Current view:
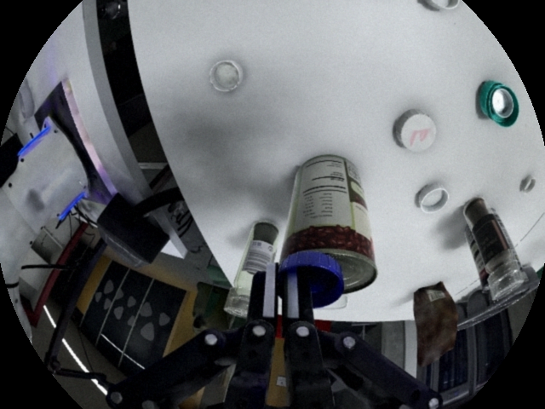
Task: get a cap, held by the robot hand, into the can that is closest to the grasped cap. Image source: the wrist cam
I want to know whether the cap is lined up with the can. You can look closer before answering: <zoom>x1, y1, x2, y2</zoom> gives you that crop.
<zoom>110, 70, 420, 380</zoom>
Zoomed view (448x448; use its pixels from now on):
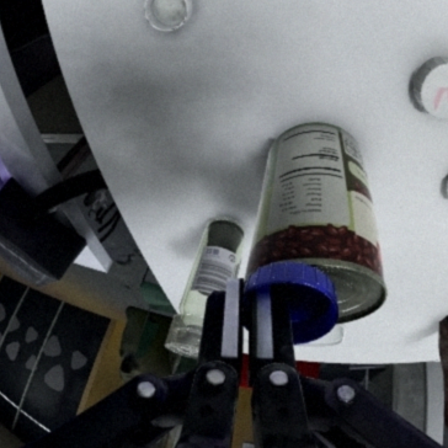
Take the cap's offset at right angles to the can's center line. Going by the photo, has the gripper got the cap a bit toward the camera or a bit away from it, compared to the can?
A bit toward the camera, 24.9 mm.
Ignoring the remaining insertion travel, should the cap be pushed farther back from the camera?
Yes.
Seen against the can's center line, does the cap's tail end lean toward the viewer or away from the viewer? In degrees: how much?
19 deg toward
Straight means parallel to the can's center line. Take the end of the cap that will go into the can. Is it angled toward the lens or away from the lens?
Away from the lens
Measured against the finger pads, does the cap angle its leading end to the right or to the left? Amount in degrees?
Hard to tell from this view: probably between 10 deg left and 22 deg right. A closer look or another angle would help.
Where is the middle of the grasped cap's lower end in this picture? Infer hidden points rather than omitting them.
(289, 295)
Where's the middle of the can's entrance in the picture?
(313, 302)
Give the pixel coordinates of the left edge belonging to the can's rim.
(242, 296)
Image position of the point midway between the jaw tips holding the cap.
(246, 297)
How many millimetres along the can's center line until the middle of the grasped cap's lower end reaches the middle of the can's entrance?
8.3 mm
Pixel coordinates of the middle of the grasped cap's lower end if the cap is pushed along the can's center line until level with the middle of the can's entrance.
(291, 278)
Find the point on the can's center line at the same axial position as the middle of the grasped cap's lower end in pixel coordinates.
(311, 317)
